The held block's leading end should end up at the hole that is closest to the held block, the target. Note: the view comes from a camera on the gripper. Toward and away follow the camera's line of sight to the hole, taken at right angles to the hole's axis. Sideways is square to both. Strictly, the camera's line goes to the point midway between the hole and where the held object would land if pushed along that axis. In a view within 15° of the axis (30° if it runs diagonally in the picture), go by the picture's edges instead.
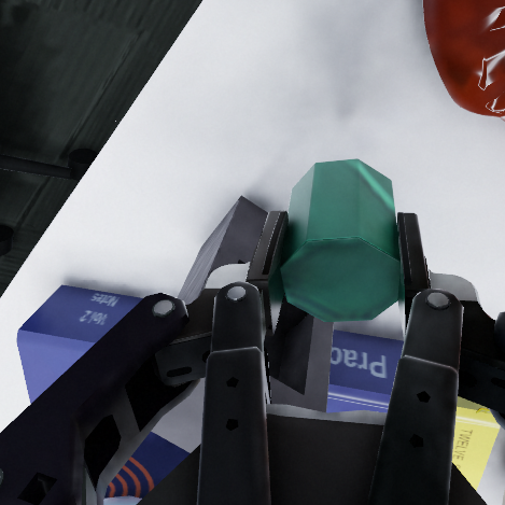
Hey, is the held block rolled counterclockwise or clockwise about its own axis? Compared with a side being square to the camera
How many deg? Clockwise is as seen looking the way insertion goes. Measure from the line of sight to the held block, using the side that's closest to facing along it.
Counterclockwise, 30 degrees
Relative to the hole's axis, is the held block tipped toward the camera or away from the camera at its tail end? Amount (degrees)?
Toward, 4 degrees
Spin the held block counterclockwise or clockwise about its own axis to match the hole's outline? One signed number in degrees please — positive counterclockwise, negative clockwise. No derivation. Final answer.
-6
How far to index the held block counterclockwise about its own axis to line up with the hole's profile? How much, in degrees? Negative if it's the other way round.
-6
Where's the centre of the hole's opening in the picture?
(268, 321)
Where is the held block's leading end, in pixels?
(310, 266)
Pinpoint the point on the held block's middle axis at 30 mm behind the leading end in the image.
(362, 219)
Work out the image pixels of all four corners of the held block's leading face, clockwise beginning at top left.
(295, 217), (332, 238), (328, 324), (283, 300)
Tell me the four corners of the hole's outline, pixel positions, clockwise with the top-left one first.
(238, 258), (315, 307), (304, 396), (209, 339)
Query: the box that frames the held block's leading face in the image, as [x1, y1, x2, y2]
[283, 217, 332, 324]
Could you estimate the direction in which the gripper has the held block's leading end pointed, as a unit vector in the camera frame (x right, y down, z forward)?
[-0.54, 0.65, 0.53]
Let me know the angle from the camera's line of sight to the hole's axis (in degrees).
48 degrees
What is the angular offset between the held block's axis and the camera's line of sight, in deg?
51 degrees
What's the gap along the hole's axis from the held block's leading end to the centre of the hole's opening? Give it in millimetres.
32.2 mm
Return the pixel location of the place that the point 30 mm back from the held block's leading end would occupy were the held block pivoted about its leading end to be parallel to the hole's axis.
(362, 213)
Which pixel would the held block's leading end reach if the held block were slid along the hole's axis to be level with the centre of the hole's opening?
(263, 315)
